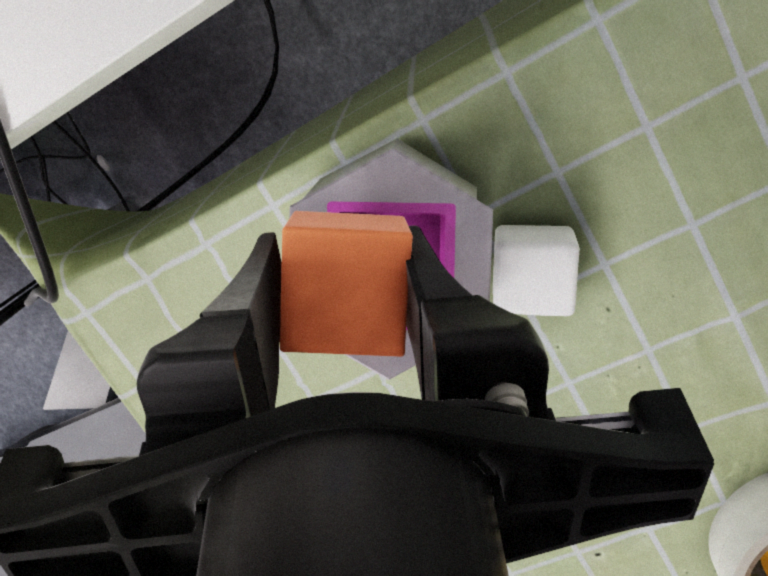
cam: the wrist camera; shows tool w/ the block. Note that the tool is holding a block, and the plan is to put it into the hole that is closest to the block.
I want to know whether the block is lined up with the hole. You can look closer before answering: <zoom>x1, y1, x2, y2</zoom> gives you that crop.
<zoom>190, 110, 510, 430</zoom>
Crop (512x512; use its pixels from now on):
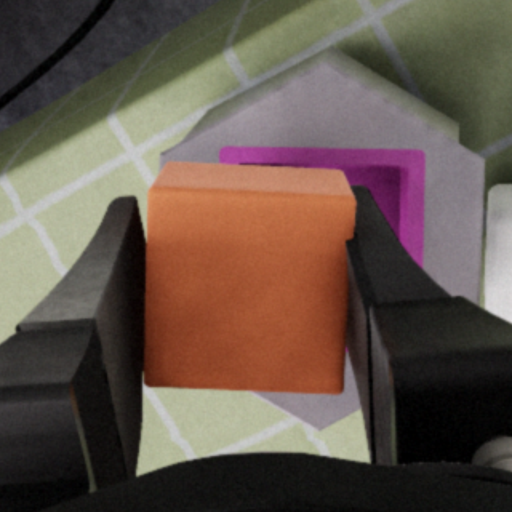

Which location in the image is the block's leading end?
(251, 252)

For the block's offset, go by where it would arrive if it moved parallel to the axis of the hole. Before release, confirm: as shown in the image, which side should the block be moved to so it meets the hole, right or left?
Right

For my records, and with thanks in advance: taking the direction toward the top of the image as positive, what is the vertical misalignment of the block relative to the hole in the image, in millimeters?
+2 mm

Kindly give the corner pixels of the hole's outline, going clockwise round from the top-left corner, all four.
(235, 163), (409, 165), (404, 336), (234, 334)

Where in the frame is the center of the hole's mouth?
(321, 250)

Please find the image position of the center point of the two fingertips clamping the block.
(247, 242)

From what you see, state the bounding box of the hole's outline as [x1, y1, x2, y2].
[234, 163, 409, 336]

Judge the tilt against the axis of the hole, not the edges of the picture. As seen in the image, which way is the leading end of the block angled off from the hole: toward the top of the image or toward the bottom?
top

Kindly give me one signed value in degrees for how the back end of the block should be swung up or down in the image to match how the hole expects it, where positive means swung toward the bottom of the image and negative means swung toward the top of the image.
-6°

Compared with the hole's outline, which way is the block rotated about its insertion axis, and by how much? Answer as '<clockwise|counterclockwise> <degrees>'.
clockwise 2

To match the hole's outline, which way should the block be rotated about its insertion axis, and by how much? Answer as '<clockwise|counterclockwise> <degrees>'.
counterclockwise 2

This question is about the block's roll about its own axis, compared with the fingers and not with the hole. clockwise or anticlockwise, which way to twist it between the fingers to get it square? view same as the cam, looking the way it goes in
anticlockwise

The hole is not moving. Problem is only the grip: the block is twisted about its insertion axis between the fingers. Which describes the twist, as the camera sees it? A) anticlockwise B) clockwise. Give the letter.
B

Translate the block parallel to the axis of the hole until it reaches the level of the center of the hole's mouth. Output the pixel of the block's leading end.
(252, 243)

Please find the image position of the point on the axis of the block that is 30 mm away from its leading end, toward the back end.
(249, 286)

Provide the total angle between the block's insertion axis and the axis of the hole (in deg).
6 deg
